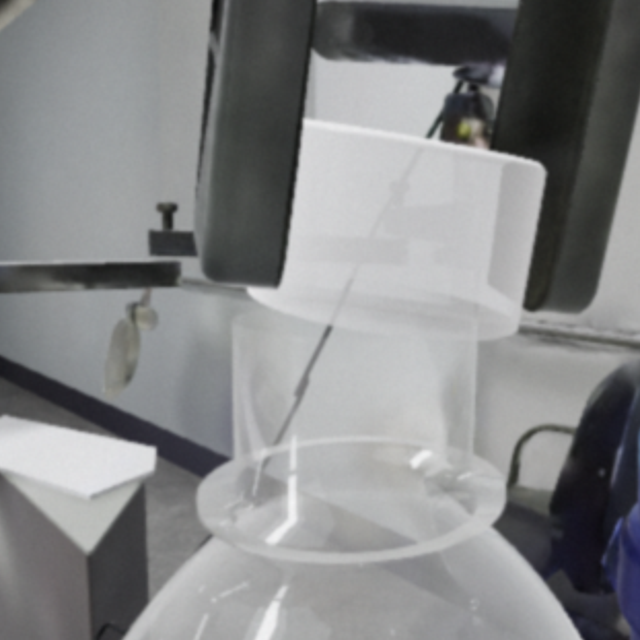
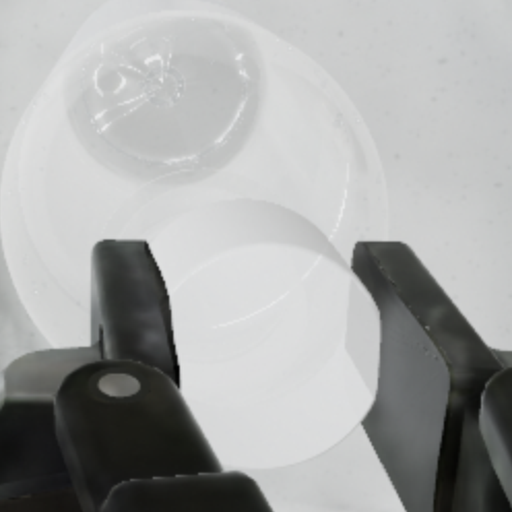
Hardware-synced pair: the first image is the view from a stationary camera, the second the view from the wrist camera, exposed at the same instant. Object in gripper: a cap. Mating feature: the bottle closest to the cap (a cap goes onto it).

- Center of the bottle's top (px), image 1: (356, 476)
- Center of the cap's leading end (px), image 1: (386, 304)
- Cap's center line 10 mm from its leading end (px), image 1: (399, 214)
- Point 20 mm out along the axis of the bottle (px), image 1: (358, 295)
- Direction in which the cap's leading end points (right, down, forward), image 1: [-0.17, 0.97, 0.19]
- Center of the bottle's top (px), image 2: (203, 280)
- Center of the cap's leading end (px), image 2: (238, 305)
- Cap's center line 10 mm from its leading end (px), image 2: (252, 334)
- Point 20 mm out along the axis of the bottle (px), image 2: (211, 319)
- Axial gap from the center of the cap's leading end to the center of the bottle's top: 19 mm
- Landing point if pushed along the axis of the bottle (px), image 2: (228, 270)
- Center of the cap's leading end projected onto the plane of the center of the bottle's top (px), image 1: (384, 467)
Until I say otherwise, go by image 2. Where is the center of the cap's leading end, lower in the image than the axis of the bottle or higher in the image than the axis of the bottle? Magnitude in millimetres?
2 mm higher
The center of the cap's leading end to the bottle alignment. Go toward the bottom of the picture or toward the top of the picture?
Down
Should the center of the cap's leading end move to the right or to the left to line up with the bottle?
Left
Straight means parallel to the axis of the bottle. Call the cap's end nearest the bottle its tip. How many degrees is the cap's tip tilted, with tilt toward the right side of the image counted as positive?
-6°
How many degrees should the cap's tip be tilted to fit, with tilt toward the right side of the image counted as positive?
6°
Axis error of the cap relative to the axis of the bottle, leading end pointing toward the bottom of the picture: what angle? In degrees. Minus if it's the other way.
-6
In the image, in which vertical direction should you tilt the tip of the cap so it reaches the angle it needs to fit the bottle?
Down
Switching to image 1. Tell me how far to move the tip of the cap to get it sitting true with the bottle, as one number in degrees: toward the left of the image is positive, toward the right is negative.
-7°
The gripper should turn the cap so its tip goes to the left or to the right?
So the tip goes to the right.
